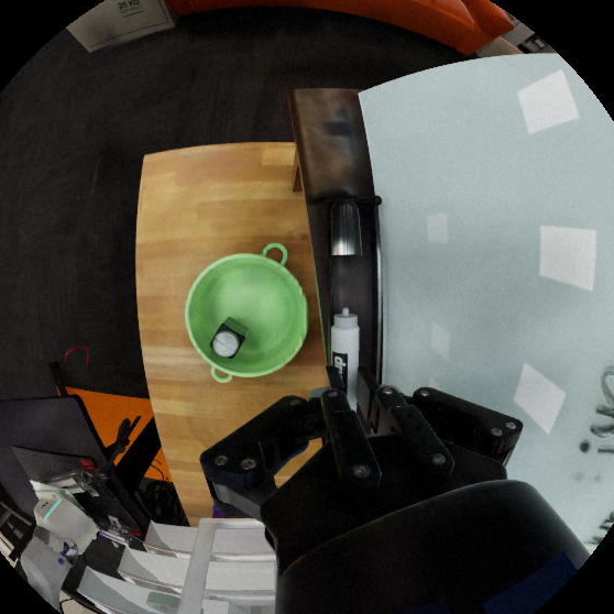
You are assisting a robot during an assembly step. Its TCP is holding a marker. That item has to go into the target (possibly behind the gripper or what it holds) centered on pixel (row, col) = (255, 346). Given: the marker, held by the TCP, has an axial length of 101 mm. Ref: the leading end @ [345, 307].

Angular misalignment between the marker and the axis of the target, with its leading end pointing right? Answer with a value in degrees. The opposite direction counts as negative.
0

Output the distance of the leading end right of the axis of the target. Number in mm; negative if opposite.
-1.5

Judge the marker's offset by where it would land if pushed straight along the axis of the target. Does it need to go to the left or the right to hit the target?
right
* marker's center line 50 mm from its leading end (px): [345, 382]
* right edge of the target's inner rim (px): [359, 255]
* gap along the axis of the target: 32.0 mm
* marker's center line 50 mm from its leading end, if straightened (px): [345, 382]
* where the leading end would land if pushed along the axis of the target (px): [344, 255]
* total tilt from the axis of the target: 1°
